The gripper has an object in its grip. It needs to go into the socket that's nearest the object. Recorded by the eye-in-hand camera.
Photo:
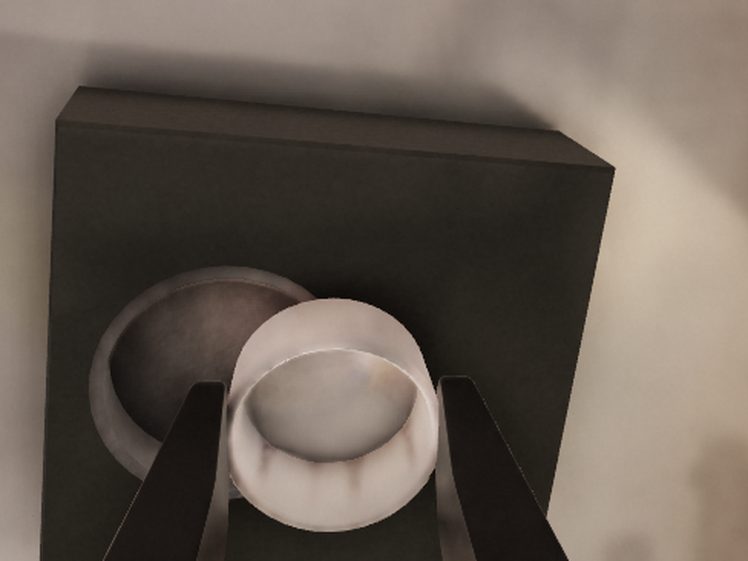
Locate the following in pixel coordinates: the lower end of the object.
[330, 382]
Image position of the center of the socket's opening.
[224, 387]
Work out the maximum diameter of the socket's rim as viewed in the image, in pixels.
238 px
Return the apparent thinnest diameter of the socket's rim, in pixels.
208 px
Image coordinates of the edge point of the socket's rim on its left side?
[104, 408]
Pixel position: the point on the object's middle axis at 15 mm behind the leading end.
[334, 443]
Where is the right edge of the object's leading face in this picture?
[425, 370]
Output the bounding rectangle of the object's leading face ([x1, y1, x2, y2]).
[233, 295, 425, 463]
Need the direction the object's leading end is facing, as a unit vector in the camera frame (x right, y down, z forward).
[-0.11, -0.33, 0.94]
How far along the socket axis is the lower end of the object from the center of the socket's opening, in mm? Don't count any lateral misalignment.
2.7 mm
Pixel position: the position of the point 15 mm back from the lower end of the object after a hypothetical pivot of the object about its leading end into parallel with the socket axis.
[345, 438]
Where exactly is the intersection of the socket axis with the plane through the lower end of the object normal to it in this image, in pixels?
[225, 396]
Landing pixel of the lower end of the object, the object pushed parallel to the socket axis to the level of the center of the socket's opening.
[328, 373]
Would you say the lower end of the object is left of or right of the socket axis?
Right
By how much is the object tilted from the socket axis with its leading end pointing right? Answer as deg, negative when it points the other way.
6
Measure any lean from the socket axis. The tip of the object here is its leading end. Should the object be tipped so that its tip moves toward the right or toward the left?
Its tip should move toward the left.
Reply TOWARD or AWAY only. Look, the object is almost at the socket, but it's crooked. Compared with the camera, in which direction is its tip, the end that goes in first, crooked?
TOWARD
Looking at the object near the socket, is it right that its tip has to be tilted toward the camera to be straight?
No
